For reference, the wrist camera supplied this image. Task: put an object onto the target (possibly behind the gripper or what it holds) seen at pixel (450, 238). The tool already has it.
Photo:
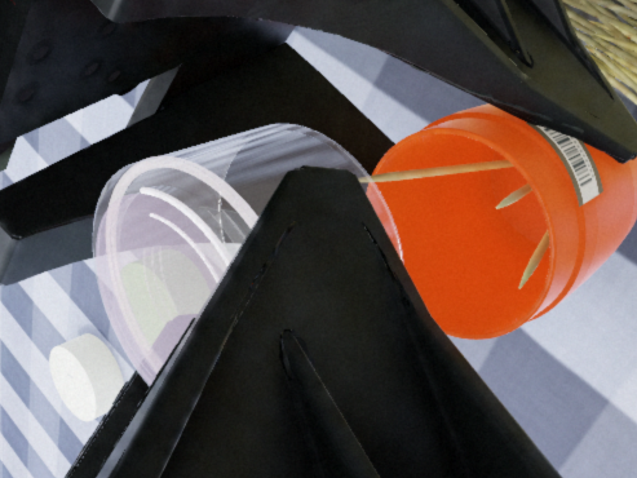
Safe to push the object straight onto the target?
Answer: No. Shift the object 11.2 mm toward the bottom of the picture and 13.5 mm toward the viewer. Then push it straight on.
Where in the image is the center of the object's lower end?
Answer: (303, 246)
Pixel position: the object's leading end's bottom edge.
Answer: (359, 357)
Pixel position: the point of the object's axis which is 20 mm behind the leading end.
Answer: (227, 283)
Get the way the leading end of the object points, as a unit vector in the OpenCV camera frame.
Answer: [0.67, -0.35, 0.66]
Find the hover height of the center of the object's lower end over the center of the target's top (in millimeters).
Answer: 24.7 mm
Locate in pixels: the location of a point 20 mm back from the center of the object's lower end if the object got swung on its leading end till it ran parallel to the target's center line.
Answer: (226, 281)
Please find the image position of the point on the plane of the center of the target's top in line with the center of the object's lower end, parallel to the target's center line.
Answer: (380, 212)
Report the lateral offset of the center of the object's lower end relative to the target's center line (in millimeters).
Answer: 17.6 mm
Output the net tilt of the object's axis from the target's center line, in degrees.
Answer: 1°
